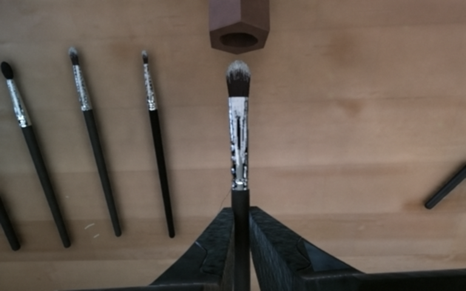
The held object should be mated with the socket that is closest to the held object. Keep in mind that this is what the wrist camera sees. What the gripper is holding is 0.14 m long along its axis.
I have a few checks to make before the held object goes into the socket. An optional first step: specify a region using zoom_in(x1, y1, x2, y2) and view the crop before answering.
zoom_in(140, 0, 320, 180)
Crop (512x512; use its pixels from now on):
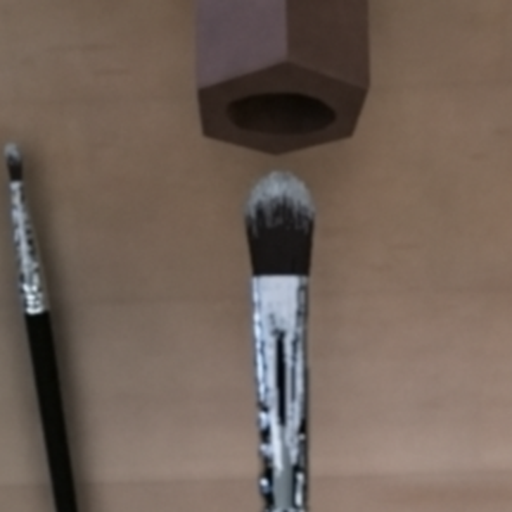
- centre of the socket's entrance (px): [280, 114]
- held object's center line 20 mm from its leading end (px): [280, 311]
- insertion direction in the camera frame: [-0.01, -1.00, 0.07]
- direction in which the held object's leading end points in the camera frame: [-0.02, -1.00, -0.07]
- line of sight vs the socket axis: 62°
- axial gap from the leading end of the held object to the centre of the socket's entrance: 8.3 mm
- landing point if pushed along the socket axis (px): [277, 114]
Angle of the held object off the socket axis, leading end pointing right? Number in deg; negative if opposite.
0
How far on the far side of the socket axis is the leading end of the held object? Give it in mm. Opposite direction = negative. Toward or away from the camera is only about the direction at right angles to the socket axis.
0.0
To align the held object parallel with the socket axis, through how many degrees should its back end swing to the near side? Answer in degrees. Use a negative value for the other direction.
+8
